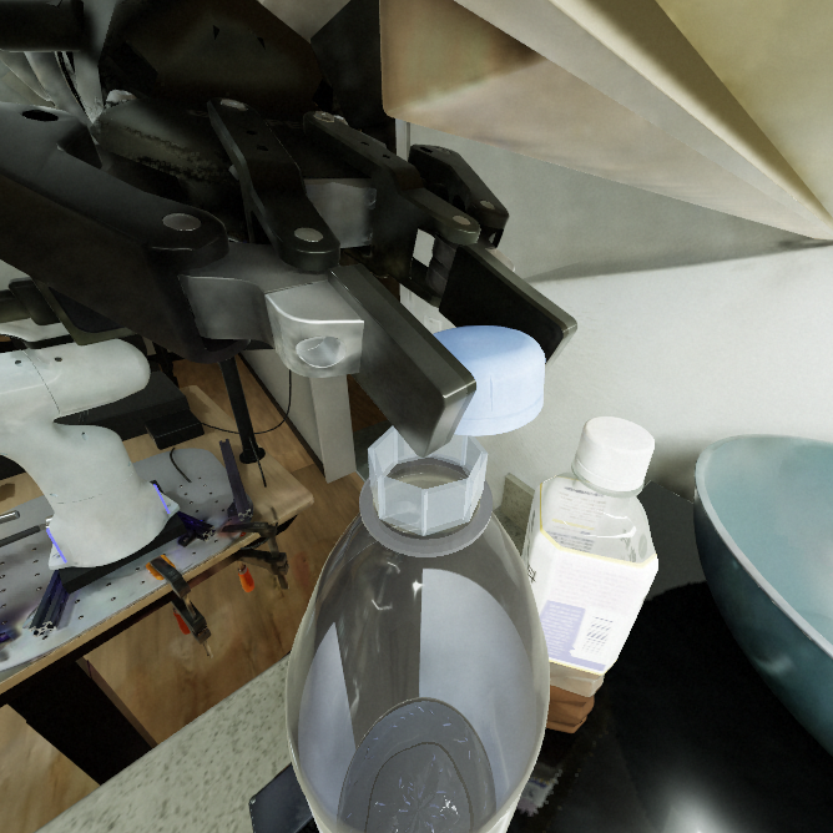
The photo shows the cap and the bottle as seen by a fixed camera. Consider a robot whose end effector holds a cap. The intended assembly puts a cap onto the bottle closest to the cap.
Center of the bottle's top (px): (428, 450)
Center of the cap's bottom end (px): (476, 398)
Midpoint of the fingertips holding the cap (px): (509, 388)
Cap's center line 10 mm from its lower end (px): (474, 361)
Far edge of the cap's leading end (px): (474, 372)
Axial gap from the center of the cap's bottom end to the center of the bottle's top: 7.9 mm
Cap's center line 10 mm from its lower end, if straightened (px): (479, 361)
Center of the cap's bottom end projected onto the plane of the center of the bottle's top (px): (473, 425)

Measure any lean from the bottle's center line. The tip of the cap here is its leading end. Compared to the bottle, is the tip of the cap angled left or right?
Right.

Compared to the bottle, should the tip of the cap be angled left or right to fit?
Left.

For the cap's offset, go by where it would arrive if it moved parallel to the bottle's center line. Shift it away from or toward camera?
Toward

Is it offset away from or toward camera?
Away
